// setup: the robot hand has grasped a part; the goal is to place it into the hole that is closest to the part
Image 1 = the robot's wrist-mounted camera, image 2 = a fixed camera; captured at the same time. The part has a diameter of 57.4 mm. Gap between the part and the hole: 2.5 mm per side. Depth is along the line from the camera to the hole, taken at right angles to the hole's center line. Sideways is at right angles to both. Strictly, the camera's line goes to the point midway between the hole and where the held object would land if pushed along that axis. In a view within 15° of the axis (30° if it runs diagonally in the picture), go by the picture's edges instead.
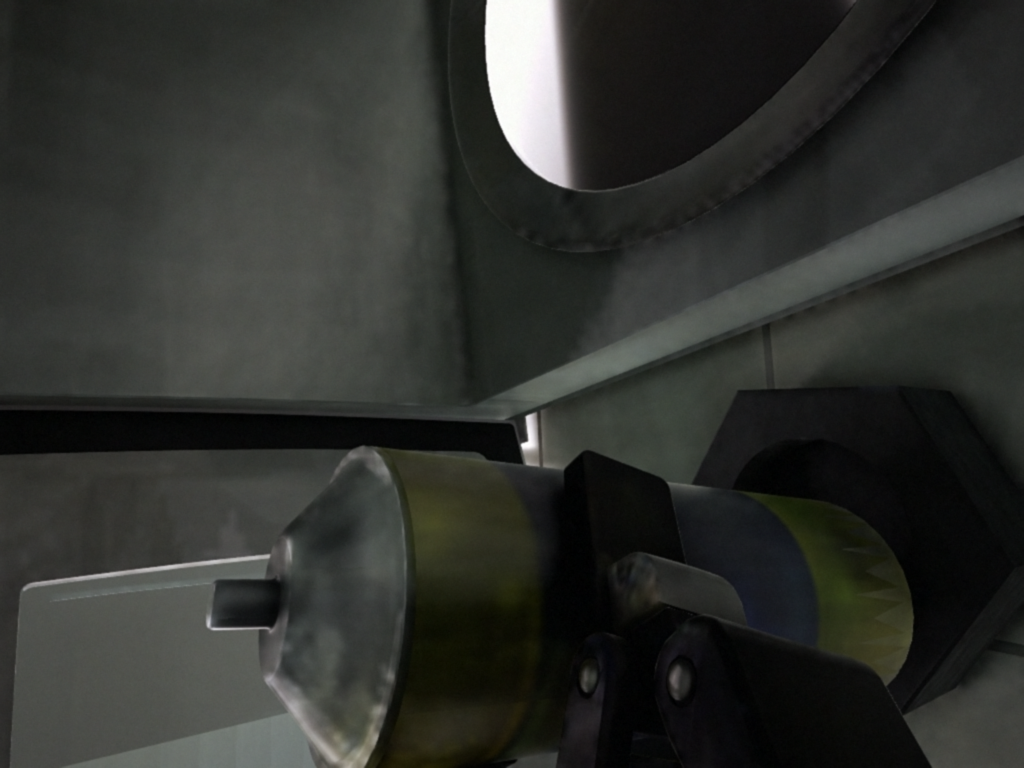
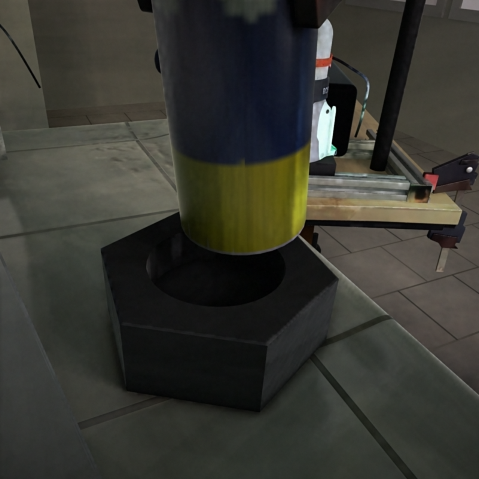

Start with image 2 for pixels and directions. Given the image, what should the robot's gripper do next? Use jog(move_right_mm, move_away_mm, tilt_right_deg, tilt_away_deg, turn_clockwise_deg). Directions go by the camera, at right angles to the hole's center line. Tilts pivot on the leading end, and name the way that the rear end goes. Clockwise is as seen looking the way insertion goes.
jog(-11.0, -15.2, 5, 5, 0)
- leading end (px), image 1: (811, 597)
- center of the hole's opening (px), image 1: (808, 533)
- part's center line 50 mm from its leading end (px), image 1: (695, 598)
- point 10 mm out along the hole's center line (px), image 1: (790, 536)
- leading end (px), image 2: (243, 217)
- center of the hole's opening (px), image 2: (216, 262)
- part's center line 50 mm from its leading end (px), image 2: (239, 113)
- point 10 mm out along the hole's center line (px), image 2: (217, 243)
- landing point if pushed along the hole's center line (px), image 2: (241, 245)
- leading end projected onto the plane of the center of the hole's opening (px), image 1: (838, 590)
